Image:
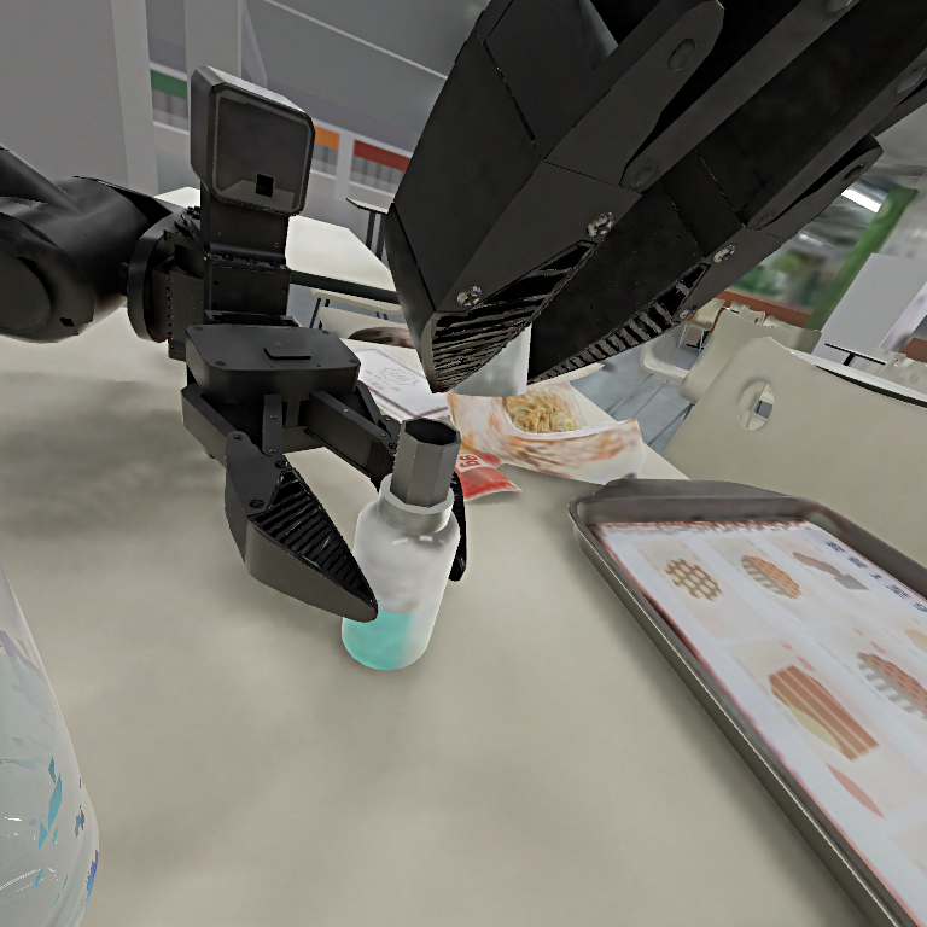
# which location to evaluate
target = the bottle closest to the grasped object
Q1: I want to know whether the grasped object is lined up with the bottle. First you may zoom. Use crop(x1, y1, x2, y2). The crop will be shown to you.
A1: crop(350, 320, 570, 540)
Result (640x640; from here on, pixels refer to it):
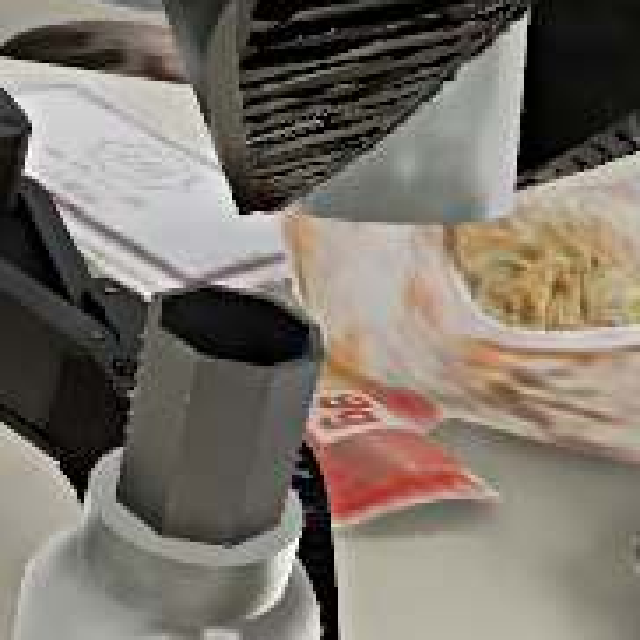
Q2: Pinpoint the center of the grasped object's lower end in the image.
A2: (390, 203)
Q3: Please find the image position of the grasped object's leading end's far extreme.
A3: (393, 186)
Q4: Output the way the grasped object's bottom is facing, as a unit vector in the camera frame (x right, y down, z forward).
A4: [-0.03, 0.95, 0.32]
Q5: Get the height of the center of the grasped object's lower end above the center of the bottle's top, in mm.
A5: 17.9 mm
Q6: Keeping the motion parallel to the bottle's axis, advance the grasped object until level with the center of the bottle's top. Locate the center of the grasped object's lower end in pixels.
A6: (351, 344)
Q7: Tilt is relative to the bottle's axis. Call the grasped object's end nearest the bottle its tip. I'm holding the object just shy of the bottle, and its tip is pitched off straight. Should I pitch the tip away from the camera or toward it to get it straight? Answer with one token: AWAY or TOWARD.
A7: AWAY
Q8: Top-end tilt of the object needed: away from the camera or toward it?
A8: The top end needs tilting 11° toward the camera.
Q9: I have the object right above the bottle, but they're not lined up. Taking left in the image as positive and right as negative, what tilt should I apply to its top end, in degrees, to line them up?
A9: -12°
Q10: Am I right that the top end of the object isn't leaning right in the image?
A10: Yes
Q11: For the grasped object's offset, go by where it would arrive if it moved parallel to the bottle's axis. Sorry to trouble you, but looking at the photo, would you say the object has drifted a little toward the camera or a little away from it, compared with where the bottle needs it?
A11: away
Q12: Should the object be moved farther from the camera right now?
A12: No
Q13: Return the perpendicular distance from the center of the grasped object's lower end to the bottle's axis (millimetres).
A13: 13.7 mm
